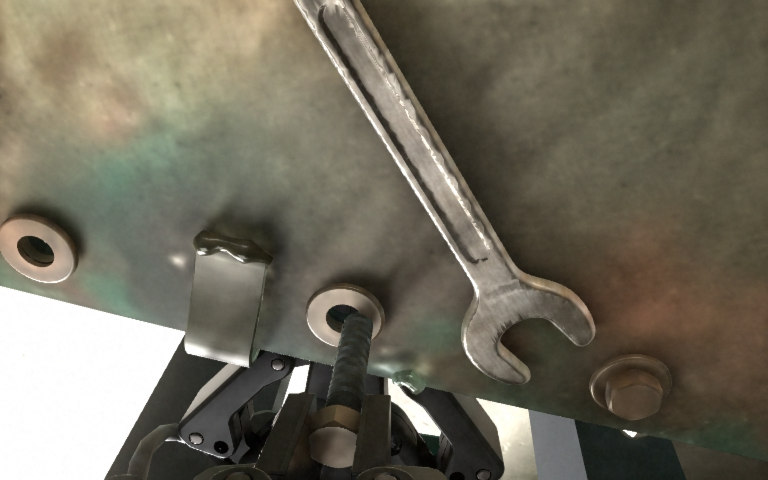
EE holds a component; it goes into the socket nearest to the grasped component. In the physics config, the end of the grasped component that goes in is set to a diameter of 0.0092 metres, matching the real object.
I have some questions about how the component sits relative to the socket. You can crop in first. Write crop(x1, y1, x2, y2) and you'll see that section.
crop(280, 270, 430, 420)
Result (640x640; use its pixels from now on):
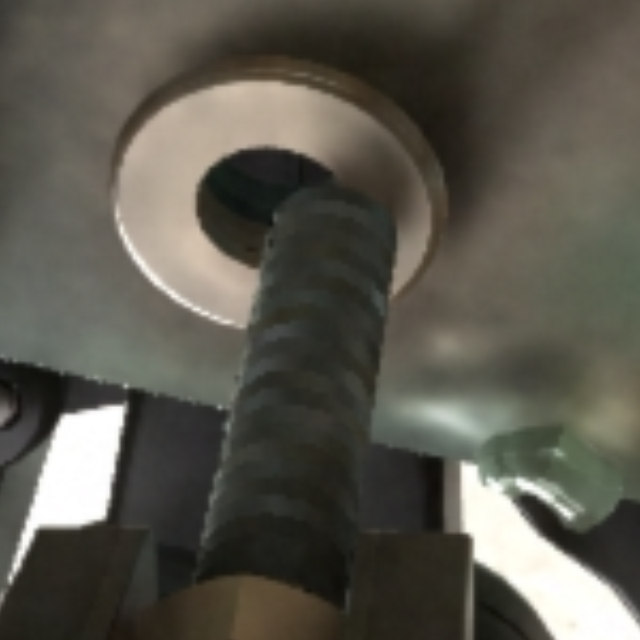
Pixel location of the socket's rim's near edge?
[287, 147]
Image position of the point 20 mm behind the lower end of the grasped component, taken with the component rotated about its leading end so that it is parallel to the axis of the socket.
[295, 427]
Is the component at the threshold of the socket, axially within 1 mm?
Yes
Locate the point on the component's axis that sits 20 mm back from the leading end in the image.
[298, 427]
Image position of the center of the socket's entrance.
[274, 210]
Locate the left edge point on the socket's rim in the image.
[195, 193]
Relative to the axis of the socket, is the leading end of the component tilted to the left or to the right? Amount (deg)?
1° left
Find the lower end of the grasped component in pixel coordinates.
[334, 229]
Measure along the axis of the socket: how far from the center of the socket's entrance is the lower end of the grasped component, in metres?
0.0004 m
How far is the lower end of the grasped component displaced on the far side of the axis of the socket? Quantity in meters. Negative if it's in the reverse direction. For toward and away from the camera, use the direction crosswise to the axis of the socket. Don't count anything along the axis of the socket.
+0.0003
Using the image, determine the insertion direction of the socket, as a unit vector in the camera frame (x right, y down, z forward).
[0.09, -0.51, 0.85]
